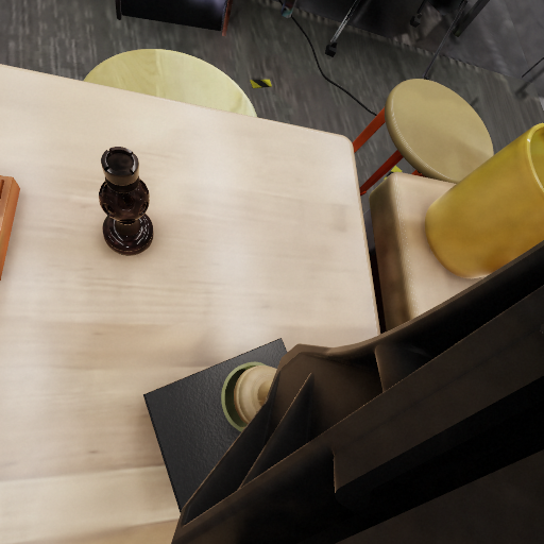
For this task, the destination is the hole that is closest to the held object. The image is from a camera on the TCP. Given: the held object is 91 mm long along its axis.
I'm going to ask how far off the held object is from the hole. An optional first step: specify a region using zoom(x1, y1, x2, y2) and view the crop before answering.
zoom(170, 350, 290, 470)
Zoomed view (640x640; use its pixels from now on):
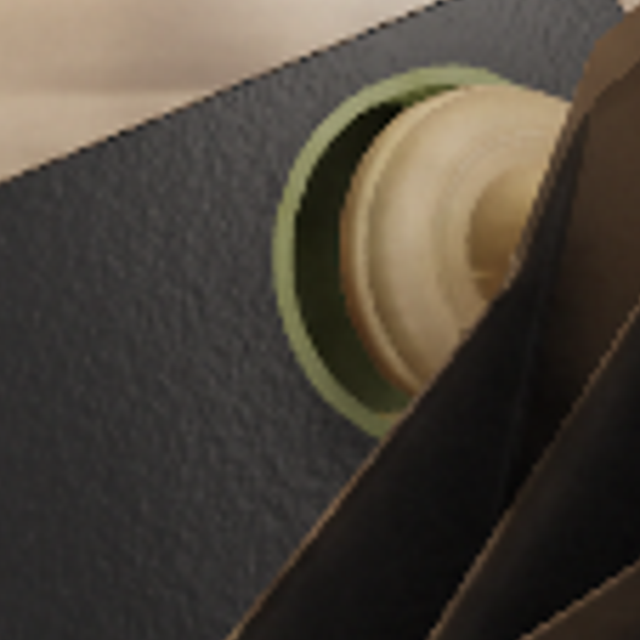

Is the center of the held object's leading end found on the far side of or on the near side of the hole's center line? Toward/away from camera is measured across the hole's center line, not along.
far side

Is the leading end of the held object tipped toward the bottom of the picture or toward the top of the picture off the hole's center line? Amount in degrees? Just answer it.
1.1 deg down

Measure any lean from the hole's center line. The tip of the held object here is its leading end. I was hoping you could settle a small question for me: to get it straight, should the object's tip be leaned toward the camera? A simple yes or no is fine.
No

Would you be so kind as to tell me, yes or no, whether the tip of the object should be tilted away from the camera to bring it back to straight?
Yes
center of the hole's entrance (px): (451, 254)
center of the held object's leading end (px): (478, 250)
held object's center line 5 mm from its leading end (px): (501, 249)
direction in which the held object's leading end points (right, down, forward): [-0.46, 0.32, 0.83]
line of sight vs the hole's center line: 15.5 deg
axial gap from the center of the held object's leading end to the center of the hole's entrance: 4 mm
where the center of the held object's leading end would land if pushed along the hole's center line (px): (466, 250)
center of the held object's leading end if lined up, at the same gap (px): (463, 254)
